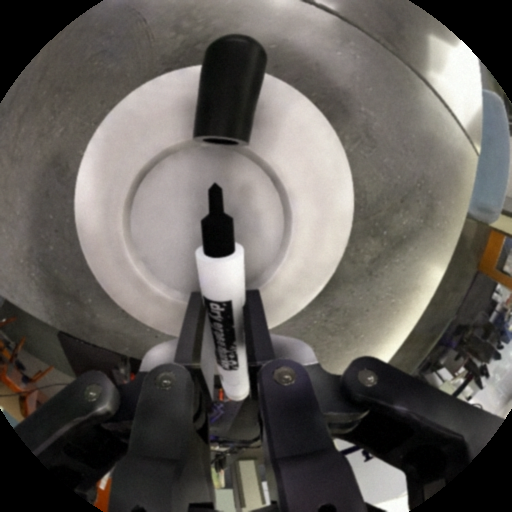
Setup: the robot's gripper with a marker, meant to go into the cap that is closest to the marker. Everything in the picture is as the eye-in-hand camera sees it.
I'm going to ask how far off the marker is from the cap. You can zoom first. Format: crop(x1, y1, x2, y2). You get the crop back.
crop(120, 130, 320, 330)
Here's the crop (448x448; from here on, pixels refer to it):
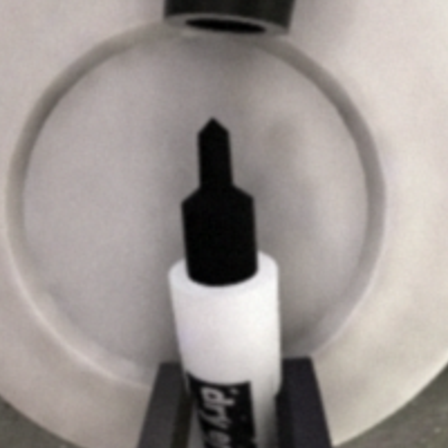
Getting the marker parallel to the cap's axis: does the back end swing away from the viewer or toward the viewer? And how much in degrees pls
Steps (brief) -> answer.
If it were straight, the marker would be seen about 92° from end-on
It's seen about 97° from end-on
Its back end leans 97 - 92 = 5° away from the viewer, so its leading end points toward the viewer
Final answer: 5° toward
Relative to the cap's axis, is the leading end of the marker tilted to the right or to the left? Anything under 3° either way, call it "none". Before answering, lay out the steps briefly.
Leading end at (212, 117)
50 mm back along its center line: (238, 420)
If it were straight, that would be at (195, 437)
The difference has a component of 43.8 px to the right
At about 5.88 px/mm, that's 43.8 / 5.88 = 7.4 mm
Its back end leans asin(7.4 / 50) = 9° that way, so its leading end points to the left
Final answer: Left
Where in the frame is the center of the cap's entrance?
(225, 26)
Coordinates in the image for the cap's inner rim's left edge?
(184, 22)
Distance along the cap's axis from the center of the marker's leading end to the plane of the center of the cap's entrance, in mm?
12.0 mm
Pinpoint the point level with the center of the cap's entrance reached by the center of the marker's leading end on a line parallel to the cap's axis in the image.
(224, 22)
